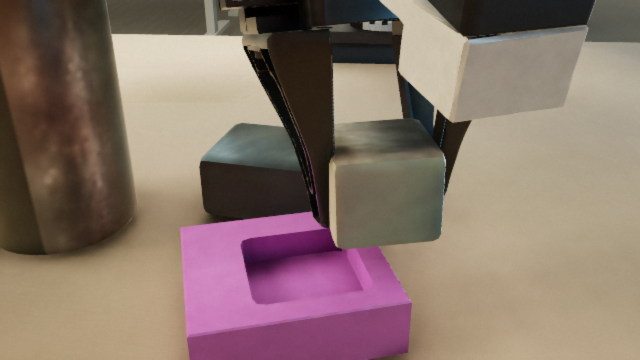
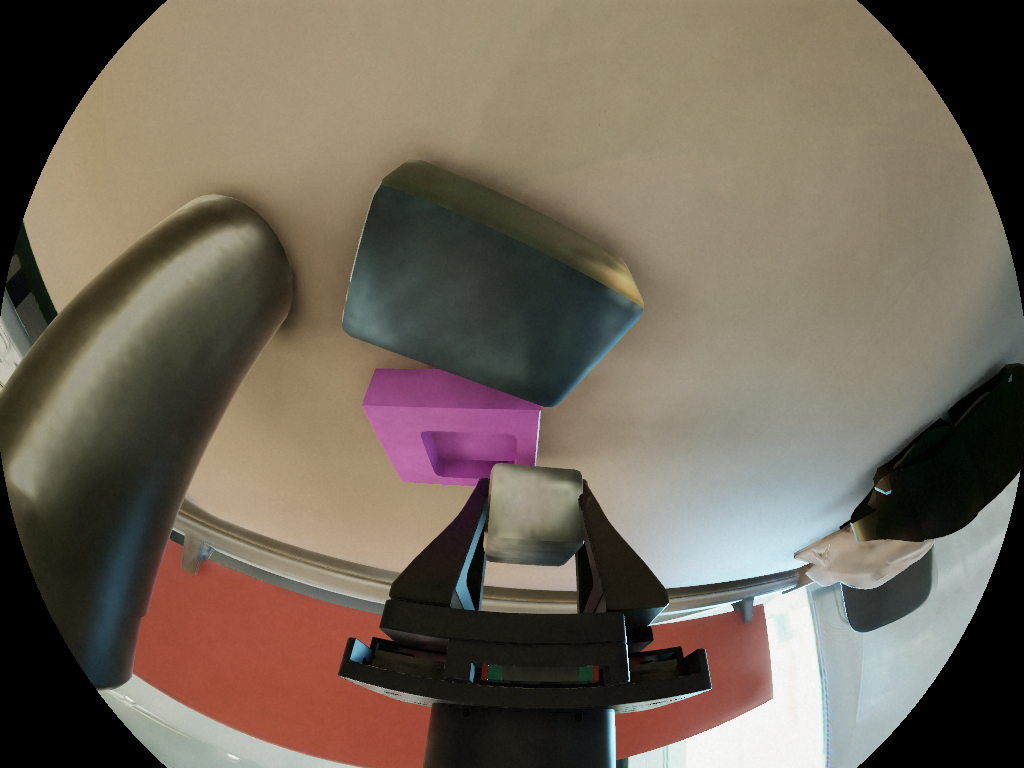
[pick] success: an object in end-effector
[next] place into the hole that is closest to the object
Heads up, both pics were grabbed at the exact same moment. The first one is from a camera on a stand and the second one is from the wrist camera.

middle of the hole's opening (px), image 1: [303, 262]
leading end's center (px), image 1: [378, 221]
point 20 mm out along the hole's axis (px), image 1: [302, 217]
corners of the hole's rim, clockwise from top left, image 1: [239, 239], [344, 226], [376, 288], [253, 306]
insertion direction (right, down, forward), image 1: [0.01, 0.89, 0.45]
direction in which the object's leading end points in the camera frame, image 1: [0.03, 0.90, 0.44]
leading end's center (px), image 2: [532, 484]
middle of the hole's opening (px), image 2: [471, 457]
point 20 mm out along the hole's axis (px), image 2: [467, 494]
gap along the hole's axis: 13.9 mm
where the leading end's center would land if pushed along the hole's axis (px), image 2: [532, 459]
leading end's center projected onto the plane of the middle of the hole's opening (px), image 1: [377, 251]
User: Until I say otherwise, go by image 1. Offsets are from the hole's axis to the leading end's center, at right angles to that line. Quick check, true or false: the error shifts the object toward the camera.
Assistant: False
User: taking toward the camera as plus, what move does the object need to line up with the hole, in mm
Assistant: +8.2 mm
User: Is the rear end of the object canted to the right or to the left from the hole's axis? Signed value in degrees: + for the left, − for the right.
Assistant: 2
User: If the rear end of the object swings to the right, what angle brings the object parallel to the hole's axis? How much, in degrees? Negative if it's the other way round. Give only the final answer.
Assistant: 2
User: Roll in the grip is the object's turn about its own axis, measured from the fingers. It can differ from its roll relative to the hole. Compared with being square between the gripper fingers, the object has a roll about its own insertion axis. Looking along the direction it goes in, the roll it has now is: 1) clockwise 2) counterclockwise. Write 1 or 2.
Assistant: 1
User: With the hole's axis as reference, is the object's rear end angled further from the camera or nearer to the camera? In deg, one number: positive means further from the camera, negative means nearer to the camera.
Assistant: 0
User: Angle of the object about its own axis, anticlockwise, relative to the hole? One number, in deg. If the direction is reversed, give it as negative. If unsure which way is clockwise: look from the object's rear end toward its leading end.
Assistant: -6
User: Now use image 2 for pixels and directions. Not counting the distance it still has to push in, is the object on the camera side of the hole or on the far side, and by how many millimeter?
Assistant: On the camera side, 2.1 mm.
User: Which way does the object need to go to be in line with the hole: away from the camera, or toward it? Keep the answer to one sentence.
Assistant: It needs to go away from the camera.
